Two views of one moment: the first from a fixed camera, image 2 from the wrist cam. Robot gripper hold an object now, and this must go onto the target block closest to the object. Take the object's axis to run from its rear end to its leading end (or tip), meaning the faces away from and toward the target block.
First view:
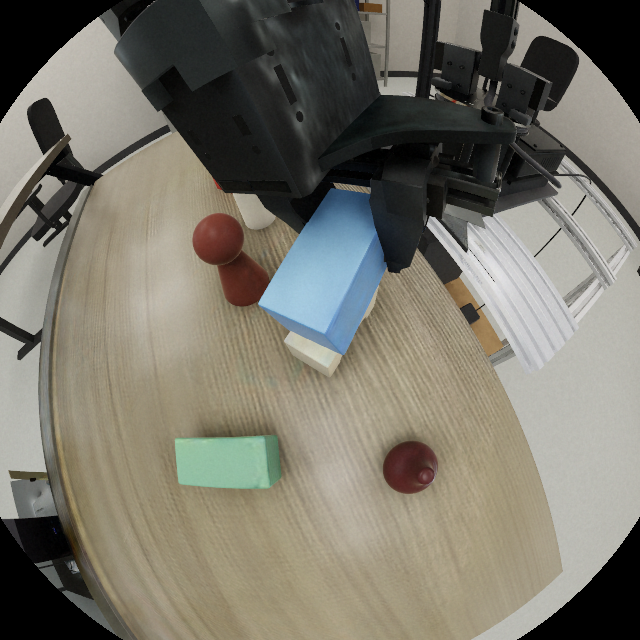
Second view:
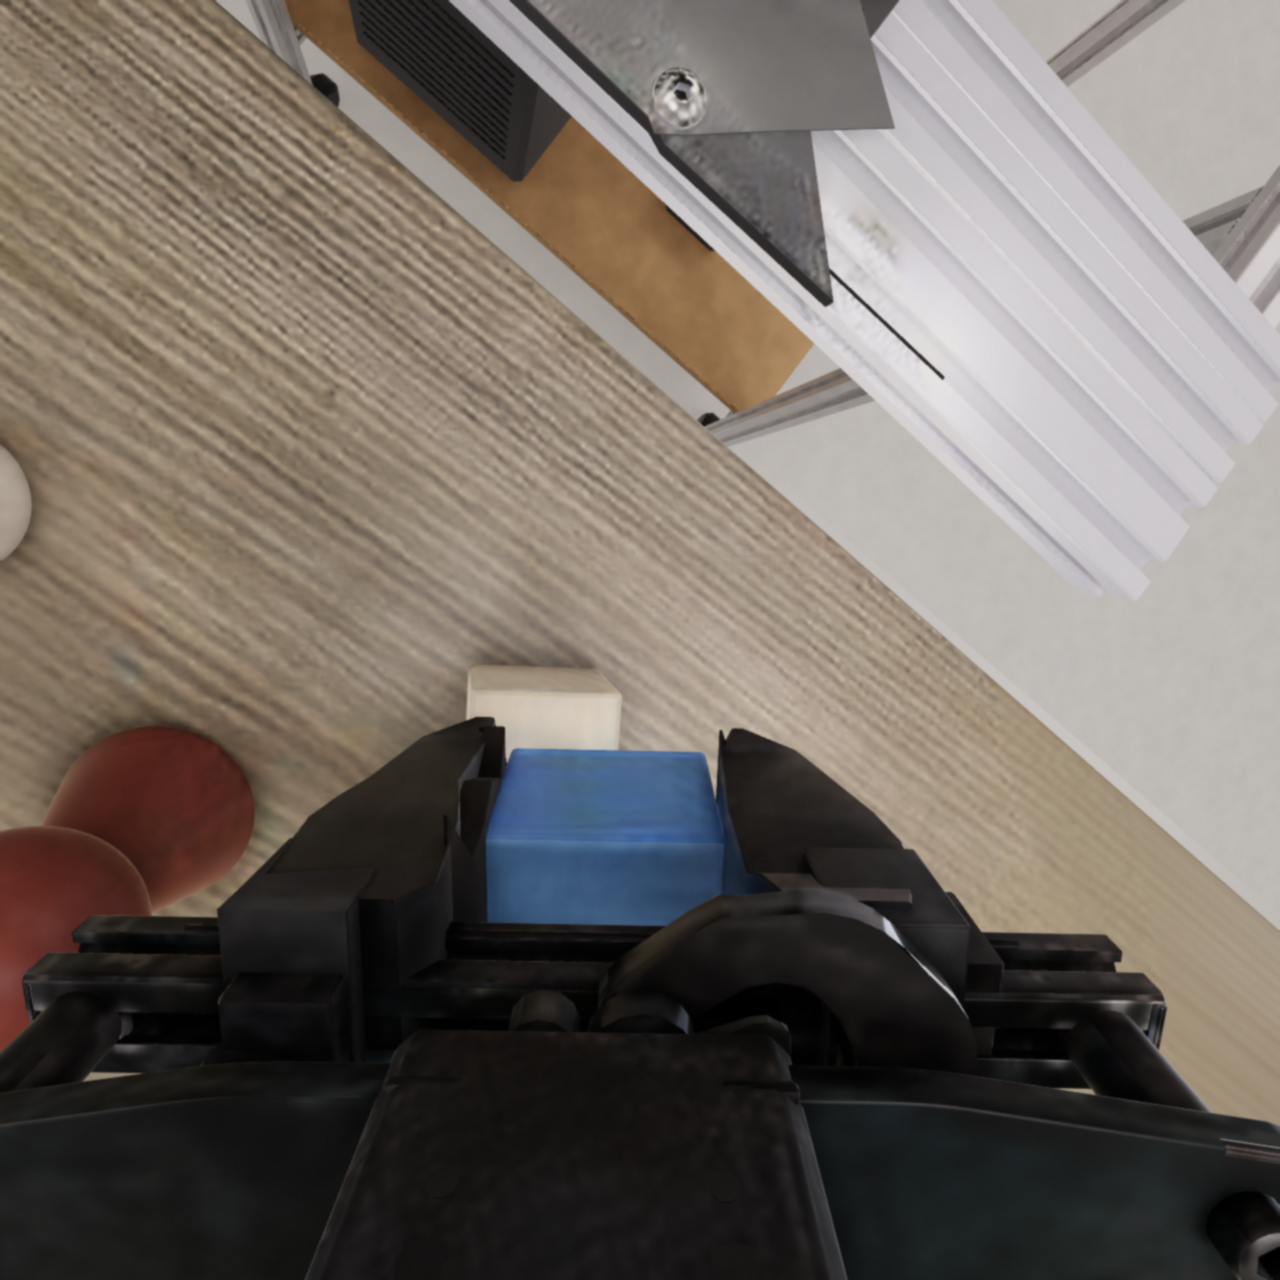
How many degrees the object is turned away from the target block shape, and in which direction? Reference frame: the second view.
3° counterclockwise
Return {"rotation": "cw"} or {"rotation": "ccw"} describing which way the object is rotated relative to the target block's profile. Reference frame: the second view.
{"rotation": "ccw"}
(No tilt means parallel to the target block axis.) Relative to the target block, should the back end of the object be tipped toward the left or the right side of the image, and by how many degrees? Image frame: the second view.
Toward the right side, 13 degrees
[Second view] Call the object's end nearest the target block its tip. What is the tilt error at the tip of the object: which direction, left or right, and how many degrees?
Right, 13°
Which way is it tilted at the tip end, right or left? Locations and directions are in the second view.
right
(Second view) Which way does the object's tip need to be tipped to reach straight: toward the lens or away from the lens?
Away from the lens, by 4°.
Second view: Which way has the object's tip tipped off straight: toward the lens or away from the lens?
Toward the lens, by 4°.
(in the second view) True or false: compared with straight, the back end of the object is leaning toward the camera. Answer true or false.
false
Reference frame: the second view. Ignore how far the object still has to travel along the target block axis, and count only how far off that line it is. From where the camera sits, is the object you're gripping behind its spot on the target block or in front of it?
Behind
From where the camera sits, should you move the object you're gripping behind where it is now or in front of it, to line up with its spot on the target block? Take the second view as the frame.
In front
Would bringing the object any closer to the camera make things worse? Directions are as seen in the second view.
No
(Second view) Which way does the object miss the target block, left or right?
right
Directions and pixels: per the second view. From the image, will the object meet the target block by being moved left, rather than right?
Yes
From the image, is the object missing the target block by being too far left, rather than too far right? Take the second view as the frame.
No
